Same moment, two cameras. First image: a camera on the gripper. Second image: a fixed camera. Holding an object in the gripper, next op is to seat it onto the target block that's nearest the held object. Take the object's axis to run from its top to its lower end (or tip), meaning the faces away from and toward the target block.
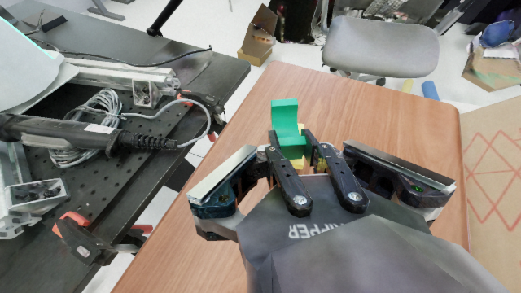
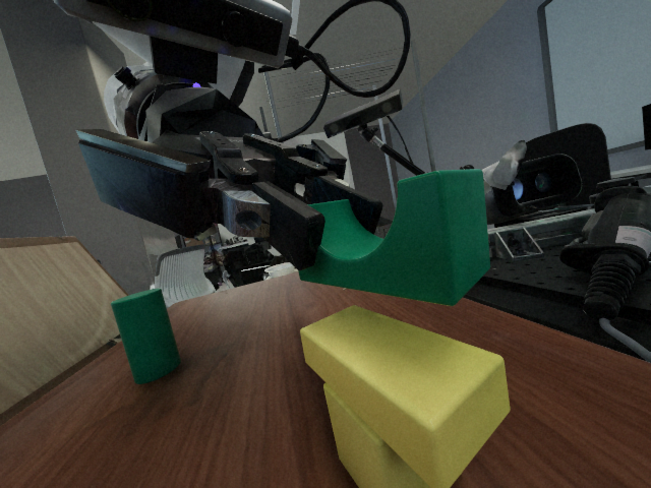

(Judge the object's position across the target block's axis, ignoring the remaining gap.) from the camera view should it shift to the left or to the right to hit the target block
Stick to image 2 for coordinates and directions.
to the left
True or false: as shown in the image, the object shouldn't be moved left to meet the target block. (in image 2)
False
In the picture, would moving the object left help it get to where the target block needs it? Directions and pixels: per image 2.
Yes
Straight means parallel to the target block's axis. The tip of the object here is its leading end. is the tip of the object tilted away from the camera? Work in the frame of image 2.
yes
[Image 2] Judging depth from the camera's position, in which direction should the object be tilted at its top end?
Away from the camera's position
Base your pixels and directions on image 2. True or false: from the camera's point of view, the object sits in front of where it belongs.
False
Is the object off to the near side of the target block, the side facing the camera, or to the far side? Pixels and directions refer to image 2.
far
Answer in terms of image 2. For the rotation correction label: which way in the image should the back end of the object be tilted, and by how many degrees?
Left, 2°
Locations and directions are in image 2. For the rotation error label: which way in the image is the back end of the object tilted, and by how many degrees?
Right, 2°
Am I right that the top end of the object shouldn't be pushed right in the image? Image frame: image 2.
Yes
